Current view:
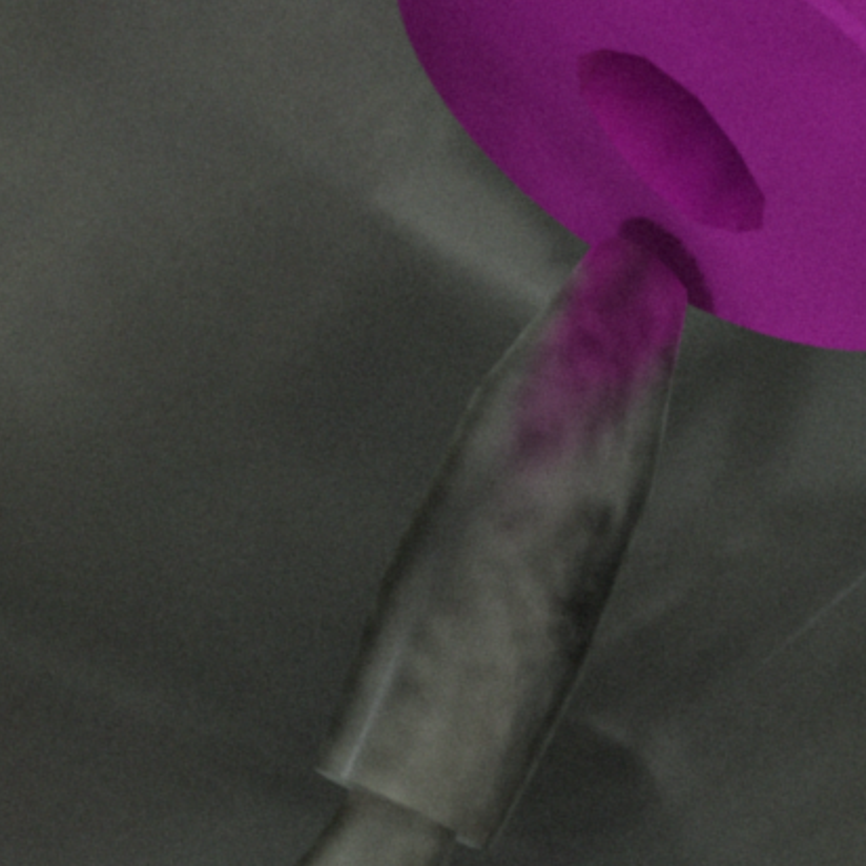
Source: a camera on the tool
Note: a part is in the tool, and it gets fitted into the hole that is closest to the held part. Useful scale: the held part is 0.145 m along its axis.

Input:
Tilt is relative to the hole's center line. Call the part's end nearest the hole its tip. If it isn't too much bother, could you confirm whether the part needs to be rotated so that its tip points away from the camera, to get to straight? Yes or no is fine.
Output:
No

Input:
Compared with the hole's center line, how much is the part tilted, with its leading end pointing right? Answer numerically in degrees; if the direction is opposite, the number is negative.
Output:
-9

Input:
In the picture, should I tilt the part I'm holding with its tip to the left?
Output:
No

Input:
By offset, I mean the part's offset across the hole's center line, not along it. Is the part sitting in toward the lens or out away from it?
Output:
out

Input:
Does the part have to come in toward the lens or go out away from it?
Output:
in

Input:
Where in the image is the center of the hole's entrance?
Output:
[671, 145]

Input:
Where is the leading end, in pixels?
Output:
[642, 271]

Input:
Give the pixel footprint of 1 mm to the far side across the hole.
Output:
8.9

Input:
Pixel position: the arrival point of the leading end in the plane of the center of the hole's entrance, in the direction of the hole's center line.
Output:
[668, 232]

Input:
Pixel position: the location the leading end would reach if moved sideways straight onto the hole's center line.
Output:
[643, 188]

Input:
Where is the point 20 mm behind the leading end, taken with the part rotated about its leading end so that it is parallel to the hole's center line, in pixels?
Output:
[458, 551]
